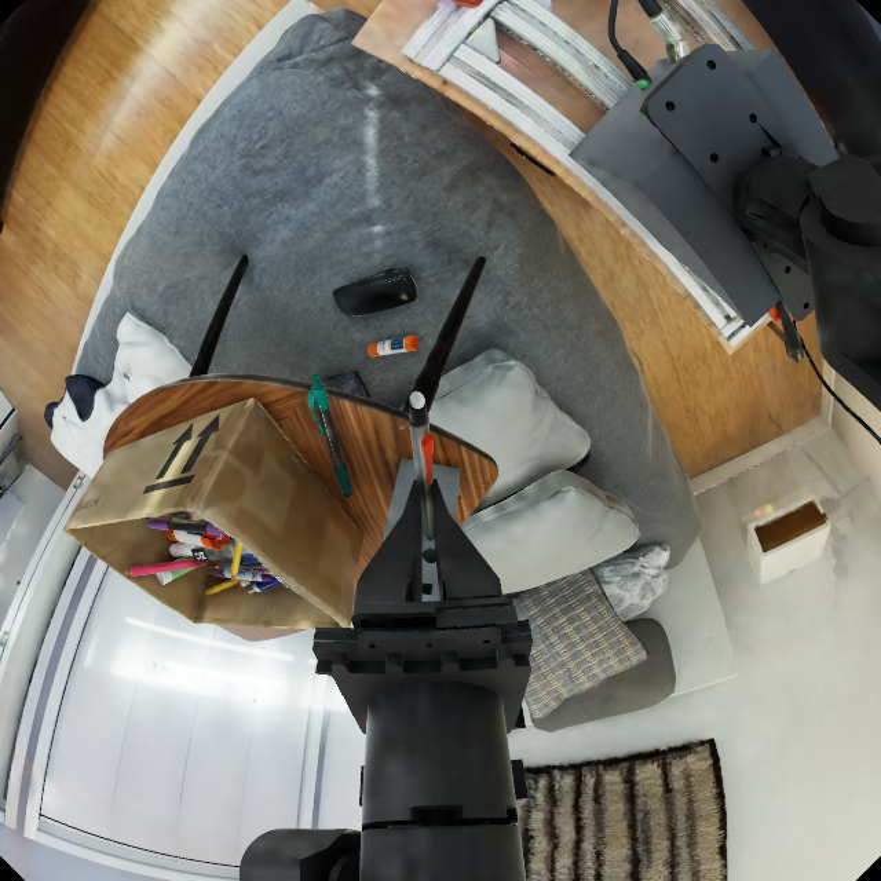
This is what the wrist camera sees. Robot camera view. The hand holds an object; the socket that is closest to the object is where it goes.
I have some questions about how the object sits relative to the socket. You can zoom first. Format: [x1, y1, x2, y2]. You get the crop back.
[380, 460, 520, 600]
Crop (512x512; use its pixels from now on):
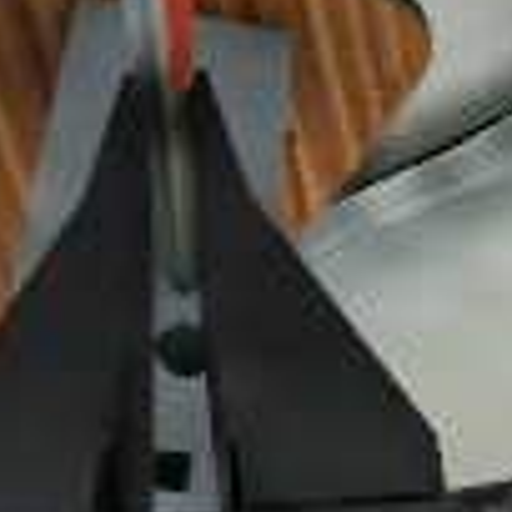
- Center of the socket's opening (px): [186, 349]
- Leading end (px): [185, 293]
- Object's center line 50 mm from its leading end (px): [174, 185]
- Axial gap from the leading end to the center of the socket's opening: 0.67 cm
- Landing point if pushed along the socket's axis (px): [180, 311]
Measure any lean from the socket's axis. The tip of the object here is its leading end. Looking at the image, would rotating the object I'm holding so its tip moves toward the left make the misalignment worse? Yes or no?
No
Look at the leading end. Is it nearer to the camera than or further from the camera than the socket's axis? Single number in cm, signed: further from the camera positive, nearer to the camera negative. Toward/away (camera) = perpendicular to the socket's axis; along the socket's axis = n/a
0.81
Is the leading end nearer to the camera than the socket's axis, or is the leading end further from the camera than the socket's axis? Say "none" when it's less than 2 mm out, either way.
Further
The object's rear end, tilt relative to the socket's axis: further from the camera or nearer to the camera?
Nearer
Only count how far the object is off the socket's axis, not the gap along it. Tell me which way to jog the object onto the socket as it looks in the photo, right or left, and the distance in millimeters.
Right, 2.8 millimeters
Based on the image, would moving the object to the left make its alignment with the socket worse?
Yes
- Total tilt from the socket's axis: 15 degrees
